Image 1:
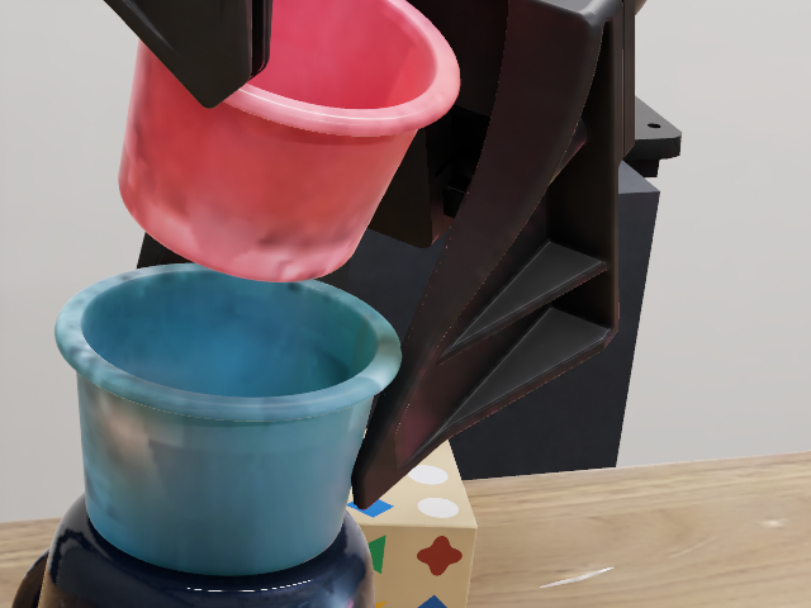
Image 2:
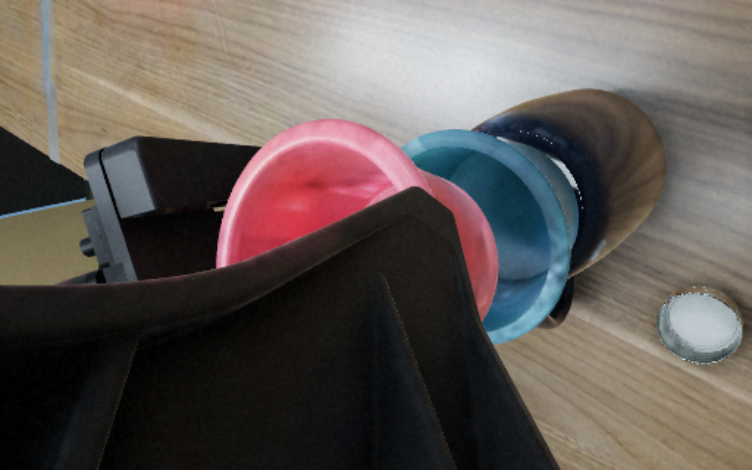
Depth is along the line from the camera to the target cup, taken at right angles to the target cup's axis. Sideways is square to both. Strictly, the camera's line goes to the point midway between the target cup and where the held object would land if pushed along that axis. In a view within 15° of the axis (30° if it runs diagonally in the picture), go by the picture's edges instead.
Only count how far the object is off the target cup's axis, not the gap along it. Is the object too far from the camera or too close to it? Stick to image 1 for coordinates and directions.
Too close to the camera, by 3 mm.

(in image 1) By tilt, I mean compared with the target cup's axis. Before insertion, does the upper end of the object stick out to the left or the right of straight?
right

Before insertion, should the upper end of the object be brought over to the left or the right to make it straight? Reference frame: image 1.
left

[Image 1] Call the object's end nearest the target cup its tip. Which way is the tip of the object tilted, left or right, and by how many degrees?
Left, 10.9 degrees

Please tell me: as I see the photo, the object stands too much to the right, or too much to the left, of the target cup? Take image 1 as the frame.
Too much to the left

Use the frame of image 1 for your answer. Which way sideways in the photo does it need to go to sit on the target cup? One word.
right

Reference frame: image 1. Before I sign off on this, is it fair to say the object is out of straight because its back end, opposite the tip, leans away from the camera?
No

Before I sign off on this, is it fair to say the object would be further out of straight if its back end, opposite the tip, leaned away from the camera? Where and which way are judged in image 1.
No
